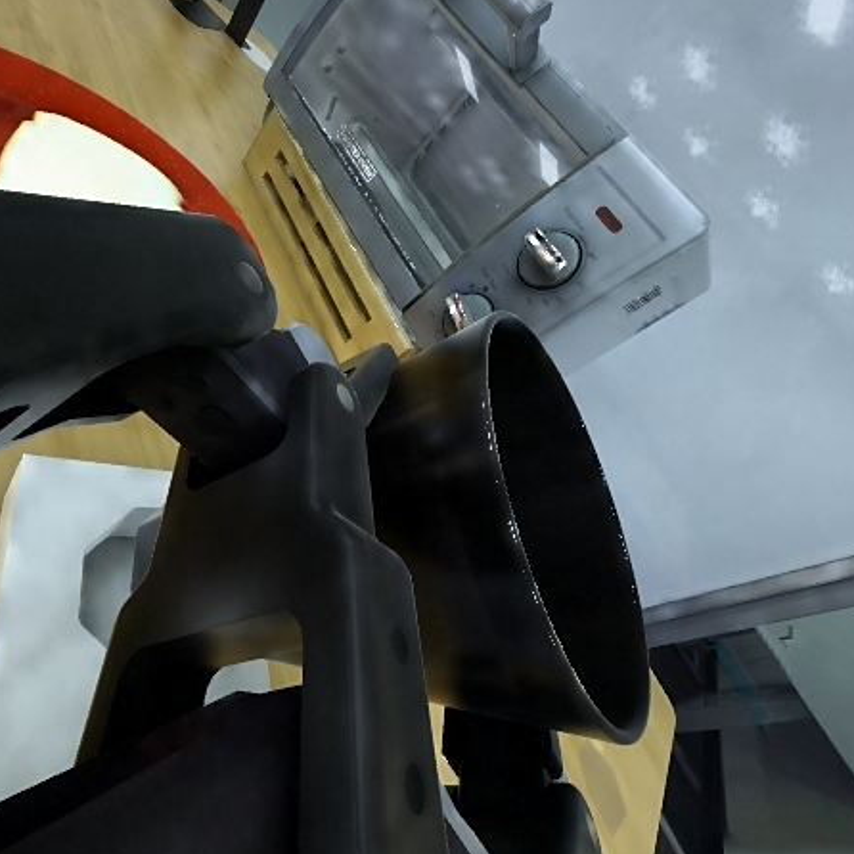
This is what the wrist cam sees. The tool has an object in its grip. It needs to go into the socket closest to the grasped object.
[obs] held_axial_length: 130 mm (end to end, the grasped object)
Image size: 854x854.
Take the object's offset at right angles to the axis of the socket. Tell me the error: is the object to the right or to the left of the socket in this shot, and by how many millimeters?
To the right, 7.2 millimeters
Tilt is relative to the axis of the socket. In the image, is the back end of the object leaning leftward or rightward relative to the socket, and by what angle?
Rightward, 10°
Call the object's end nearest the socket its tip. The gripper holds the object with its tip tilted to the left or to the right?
The tip is tilted to the left.
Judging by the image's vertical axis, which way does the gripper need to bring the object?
Down
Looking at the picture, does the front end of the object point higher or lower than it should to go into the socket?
higher
